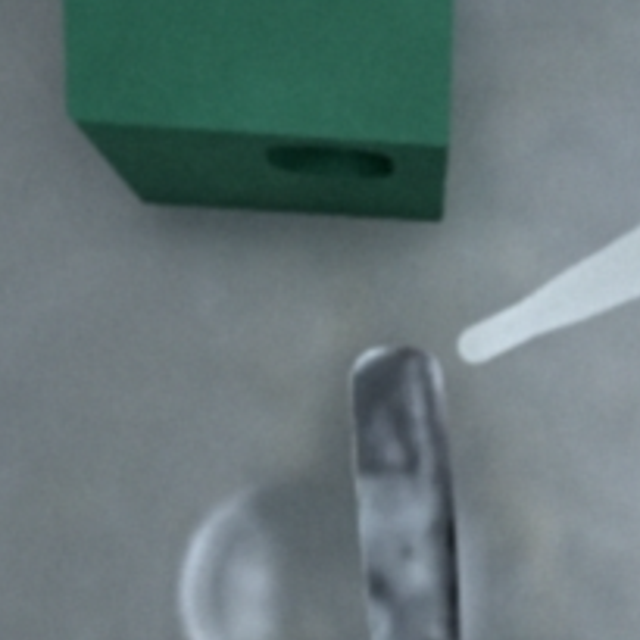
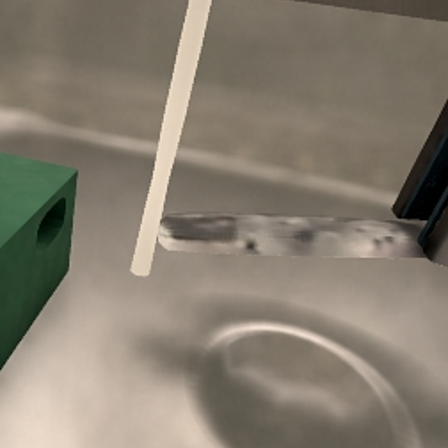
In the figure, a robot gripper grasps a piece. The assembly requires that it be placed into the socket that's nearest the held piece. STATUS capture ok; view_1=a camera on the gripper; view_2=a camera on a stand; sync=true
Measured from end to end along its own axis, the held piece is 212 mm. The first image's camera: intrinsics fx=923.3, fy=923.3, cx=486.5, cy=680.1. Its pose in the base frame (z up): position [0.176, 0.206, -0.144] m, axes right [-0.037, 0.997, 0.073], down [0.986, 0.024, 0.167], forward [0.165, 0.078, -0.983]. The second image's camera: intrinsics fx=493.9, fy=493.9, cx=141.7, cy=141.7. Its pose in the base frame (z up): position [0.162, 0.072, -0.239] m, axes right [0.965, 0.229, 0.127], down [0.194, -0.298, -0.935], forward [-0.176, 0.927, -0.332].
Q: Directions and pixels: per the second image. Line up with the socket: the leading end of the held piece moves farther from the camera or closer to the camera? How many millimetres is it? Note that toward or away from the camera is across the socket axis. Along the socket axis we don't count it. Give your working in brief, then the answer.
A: The second image: leading end at (159,230), socket at (51,224)
The first image: leading end at (394,351), socket at (330,162)
Let g be the gap along the axis, d the offset away from the second image's camera, and s the offset downward in the second image
s ≈ -5.5 mm
In the second image it looks 31.0 mm out along the axis: 0.95 g + 0.31 d + 0.01 s = 31.0
In the first image it looks 11.1 mm across the axis (right is positive): 0.91 d - 0.42 s = 11.1
Solving: g = 29.5 mm, d = 9.7 mm
Answer: 9.7 mm closer
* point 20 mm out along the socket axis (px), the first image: (329,289)
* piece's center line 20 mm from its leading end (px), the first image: (403,467)
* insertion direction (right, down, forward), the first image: [0.04, -0.99, -0.16]
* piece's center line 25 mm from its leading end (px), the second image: (245,233)
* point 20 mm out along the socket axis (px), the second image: (118,240)
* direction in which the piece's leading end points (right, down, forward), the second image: [-0.99, -0.01, 0.14]
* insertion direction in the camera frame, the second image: [-0.97, -0.19, 0.18]
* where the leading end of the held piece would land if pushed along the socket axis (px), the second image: (66,208)
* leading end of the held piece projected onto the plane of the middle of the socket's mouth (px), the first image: (398,167)
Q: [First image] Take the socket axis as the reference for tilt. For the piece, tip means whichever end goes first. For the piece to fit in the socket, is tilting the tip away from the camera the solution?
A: No
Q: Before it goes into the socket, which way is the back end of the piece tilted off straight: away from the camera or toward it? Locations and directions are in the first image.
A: The back end is tilted 10° toward the camera.
